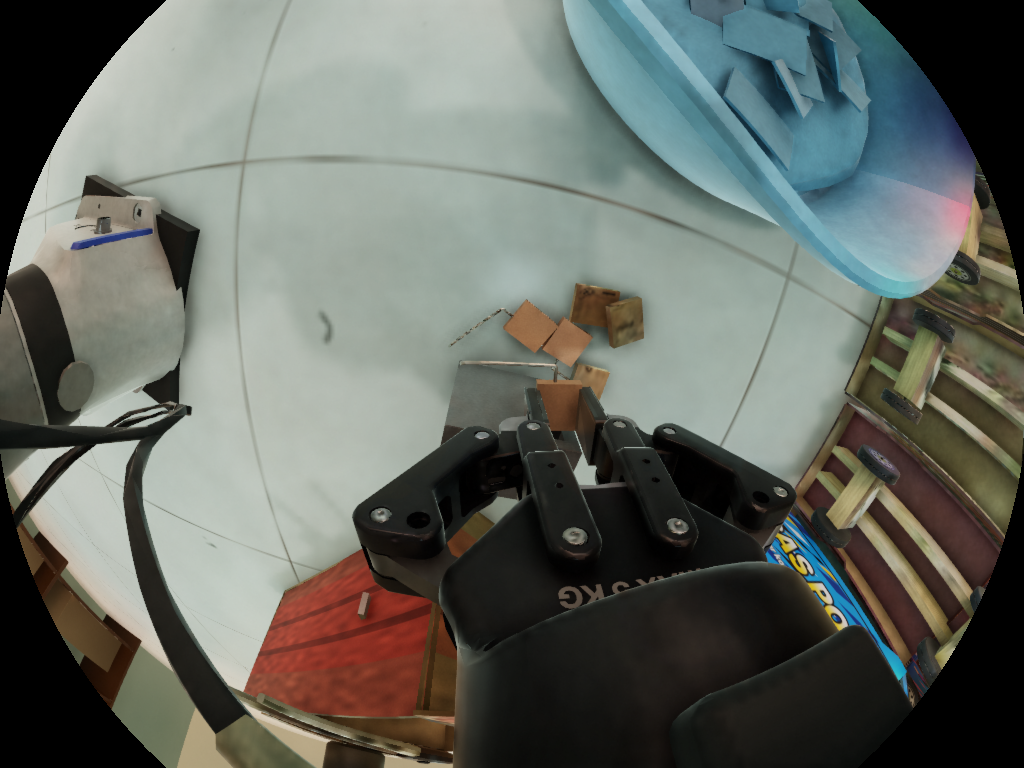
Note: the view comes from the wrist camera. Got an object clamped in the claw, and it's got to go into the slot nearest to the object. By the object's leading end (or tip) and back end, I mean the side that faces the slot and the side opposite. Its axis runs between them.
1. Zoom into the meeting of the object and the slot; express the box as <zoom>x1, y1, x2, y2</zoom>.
<zoom>490, 330, 630, 470</zoom>
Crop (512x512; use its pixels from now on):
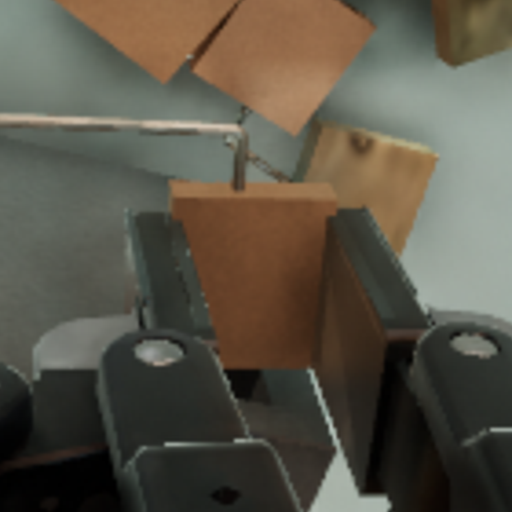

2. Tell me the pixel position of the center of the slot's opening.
(184, 371)

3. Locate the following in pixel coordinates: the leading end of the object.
(237, 358)

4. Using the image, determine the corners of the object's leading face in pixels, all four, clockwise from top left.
(158, 348), (309, 347), (317, 368), (162, 368)

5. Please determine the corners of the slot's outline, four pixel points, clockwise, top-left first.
(96, 336), (261, 370), (272, 406), (100, 371)

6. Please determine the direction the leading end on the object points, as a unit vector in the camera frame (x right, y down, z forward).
[-0.03, 0.92, 0.39]

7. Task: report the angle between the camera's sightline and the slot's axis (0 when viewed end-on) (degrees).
60

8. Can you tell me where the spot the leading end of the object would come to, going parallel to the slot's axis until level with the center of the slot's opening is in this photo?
(226, 387)

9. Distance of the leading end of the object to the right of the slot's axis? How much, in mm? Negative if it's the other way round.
6.2

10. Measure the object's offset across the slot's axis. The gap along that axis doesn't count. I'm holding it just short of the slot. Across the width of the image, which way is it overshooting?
To the right.

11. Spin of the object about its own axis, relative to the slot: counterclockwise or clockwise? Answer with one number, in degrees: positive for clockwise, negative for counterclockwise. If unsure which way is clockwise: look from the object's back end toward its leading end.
1

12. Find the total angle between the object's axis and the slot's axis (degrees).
14
